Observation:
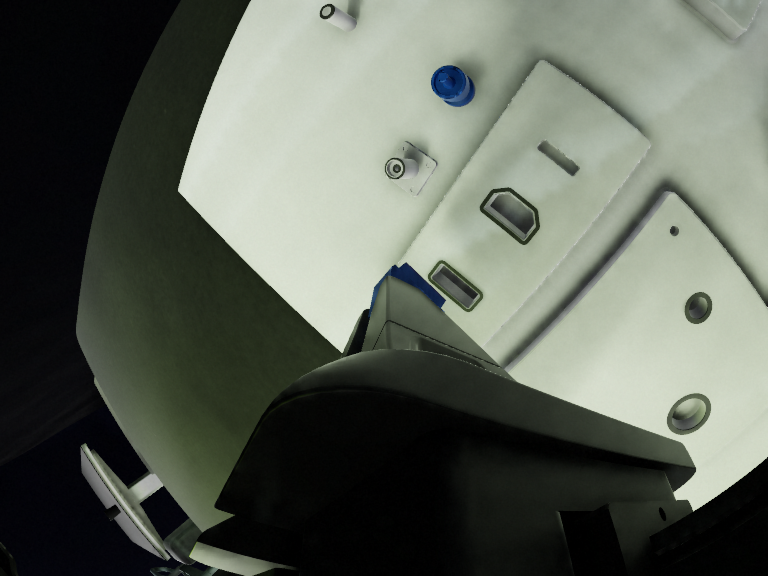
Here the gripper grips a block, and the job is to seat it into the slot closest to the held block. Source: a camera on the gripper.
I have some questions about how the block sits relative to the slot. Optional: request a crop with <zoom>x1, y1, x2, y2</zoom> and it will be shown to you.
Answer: <zoom>360, 200, 500, 340</zoom>
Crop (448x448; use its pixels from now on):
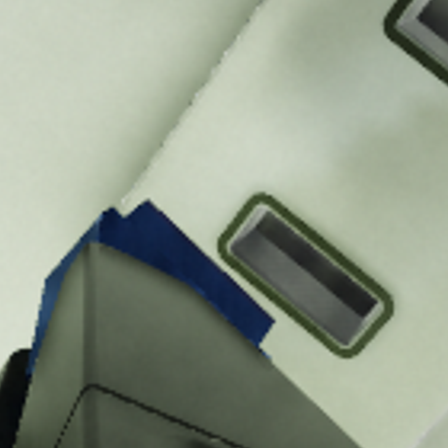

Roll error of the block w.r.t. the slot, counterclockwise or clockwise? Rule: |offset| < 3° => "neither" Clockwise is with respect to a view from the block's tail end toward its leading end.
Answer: Clockwise

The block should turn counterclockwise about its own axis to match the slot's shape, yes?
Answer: Yes

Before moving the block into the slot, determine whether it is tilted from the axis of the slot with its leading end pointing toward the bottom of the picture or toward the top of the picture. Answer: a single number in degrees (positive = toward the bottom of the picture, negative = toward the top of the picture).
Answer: -3

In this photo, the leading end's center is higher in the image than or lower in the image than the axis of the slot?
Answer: Higher

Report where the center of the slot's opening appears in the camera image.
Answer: [304, 276]

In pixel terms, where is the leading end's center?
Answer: [192, 280]

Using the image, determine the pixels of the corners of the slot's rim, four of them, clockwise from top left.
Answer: [261, 205], [382, 305], [346, 347], [228, 249]

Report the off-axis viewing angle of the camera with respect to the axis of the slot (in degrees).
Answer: 22°

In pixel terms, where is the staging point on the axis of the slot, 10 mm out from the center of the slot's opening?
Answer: [282, 301]

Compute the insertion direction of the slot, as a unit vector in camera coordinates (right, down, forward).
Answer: [0.43, -0.29, 0.86]

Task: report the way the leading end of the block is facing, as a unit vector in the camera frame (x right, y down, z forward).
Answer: [0.40, -0.34, 0.85]

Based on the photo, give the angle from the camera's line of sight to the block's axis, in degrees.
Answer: 27°

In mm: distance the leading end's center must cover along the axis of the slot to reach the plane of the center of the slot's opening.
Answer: 29 mm

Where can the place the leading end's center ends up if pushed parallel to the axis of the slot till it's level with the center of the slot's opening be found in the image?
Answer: [272, 212]
